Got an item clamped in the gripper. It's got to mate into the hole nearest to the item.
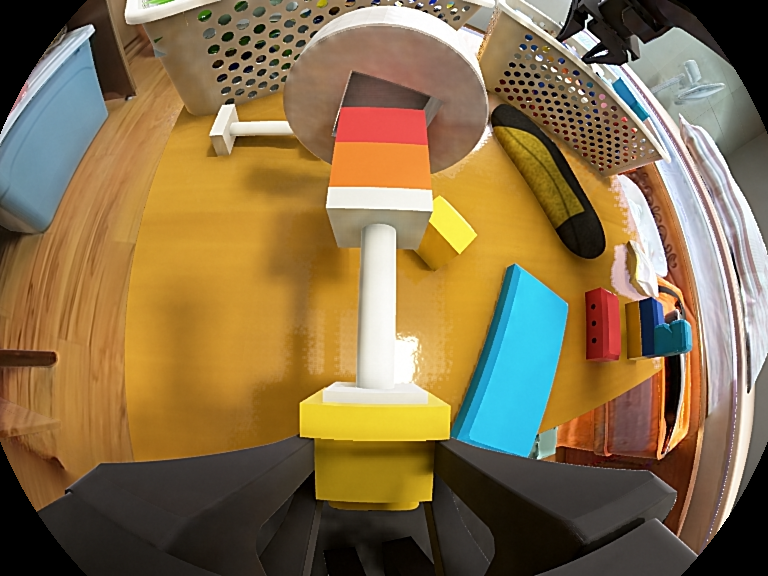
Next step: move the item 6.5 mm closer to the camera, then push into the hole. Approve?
No. Swing the item's rear end 5° left and 3° closer to the camera, pivoting on its leading end. Turn it 16° clockwise, as seen from its rear end. Then make that move, and guide it straight in.
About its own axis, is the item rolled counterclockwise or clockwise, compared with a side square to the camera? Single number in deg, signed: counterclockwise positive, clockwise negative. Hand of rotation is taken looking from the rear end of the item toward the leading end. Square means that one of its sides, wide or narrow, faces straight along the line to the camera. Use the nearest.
0
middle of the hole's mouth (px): [383, 117]
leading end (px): [381, 135]
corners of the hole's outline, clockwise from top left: [350, 70], [444, 101], [408, 157], [331, 136]
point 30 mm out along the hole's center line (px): [375, 169]
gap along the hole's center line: 4.3 mm
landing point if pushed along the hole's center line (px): [382, 129]
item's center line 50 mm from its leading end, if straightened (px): [366, 237]
